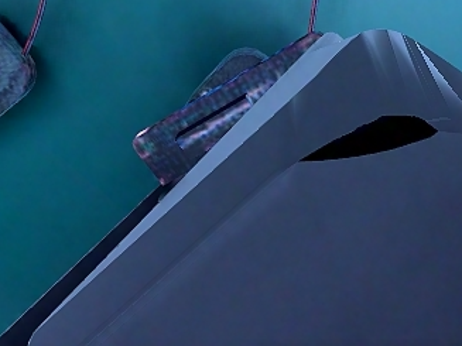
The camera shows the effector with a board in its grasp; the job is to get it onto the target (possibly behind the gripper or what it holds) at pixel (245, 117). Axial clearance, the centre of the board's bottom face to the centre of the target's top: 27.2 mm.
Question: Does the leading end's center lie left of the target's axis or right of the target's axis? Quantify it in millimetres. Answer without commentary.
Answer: right, 8 mm
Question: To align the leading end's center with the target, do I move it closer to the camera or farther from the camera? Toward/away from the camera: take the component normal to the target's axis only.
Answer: farther
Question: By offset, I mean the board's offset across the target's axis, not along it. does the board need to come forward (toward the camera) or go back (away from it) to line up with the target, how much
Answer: back, 1 mm
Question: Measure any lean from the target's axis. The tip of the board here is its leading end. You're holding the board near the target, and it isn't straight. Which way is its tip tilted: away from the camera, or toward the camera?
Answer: toward
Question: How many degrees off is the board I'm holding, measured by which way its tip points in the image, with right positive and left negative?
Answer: 4°
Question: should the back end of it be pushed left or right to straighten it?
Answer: right
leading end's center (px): [284, 165]
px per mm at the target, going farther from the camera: 4.5
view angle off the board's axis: 35 degrees
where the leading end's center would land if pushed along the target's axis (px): [281, 113]
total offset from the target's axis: 8 mm
